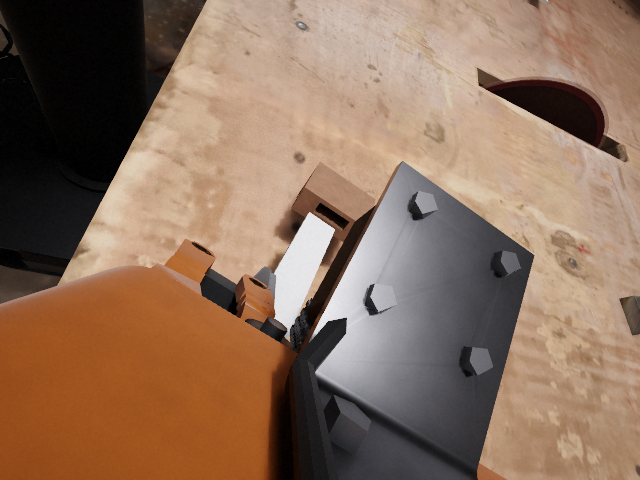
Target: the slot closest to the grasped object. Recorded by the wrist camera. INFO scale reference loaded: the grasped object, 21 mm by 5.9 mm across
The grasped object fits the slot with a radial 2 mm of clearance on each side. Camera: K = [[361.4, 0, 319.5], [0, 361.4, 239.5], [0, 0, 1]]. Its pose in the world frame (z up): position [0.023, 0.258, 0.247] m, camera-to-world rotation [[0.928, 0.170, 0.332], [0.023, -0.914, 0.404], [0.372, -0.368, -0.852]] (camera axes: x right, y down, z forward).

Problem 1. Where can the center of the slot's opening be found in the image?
(331, 217)

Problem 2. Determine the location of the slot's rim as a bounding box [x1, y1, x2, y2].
[313, 202, 349, 231]

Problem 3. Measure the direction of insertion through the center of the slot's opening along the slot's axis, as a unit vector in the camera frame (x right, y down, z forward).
[0.23, -0.56, 0.80]

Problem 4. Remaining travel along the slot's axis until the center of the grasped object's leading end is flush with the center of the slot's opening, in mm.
16 mm

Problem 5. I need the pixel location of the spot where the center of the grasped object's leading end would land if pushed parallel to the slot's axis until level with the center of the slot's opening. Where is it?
(325, 212)

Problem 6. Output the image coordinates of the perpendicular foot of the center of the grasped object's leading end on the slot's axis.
(326, 228)

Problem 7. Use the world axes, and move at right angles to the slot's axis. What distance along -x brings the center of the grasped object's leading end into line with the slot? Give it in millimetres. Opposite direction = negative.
-5

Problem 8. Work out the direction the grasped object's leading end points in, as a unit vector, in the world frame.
[0.41, 0.85, -0.33]

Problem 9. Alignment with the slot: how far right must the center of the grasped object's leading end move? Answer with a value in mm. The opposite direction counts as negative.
5

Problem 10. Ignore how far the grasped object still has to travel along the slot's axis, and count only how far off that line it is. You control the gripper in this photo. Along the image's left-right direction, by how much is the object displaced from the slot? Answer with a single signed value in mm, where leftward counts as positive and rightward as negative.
+5 mm

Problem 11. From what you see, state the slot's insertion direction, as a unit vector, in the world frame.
[0.39, 0.84, -0.39]

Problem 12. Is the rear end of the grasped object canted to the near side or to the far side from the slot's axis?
Far side

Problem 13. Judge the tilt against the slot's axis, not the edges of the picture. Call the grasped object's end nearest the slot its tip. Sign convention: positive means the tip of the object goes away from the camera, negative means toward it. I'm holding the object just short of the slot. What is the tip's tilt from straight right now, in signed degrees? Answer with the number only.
-3.3

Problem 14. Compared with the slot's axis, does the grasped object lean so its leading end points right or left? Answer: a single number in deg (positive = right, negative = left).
1.8

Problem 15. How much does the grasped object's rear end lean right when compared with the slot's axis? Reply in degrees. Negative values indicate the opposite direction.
-1.8
